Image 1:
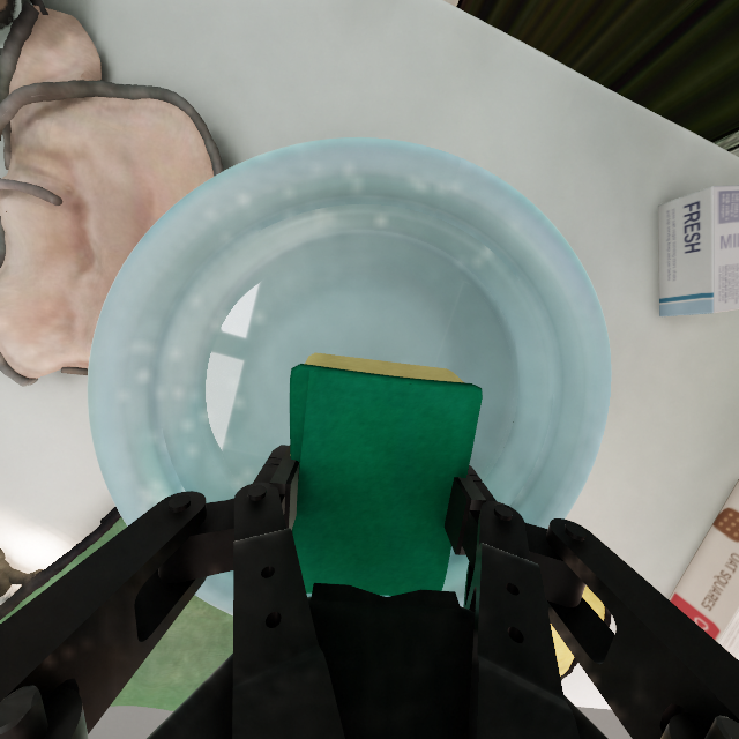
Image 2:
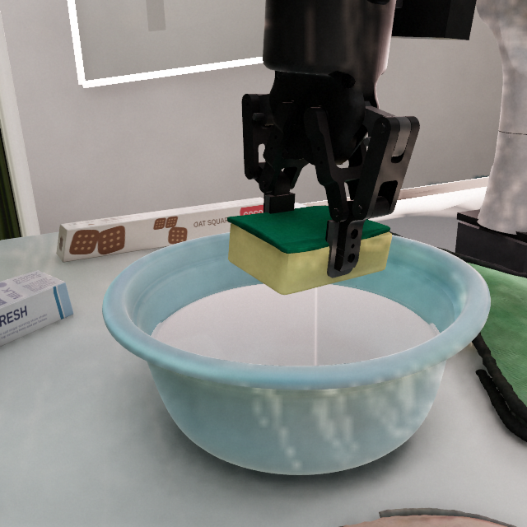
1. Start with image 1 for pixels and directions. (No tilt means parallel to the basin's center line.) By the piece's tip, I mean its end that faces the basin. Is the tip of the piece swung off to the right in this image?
Yes.

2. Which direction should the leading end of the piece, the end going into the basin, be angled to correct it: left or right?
left

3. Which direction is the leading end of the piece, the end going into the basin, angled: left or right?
right

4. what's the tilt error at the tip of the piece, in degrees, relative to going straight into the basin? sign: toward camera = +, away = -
+1.9°

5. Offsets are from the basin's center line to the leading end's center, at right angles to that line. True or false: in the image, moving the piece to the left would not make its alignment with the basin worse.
False

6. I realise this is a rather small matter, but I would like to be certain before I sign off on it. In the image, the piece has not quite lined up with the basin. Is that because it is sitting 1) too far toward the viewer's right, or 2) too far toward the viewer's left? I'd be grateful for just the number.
2

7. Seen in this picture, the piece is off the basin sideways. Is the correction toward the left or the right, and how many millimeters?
Toward the right, 4.9 mm

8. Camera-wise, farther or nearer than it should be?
Farther

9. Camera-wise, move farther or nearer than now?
Nearer
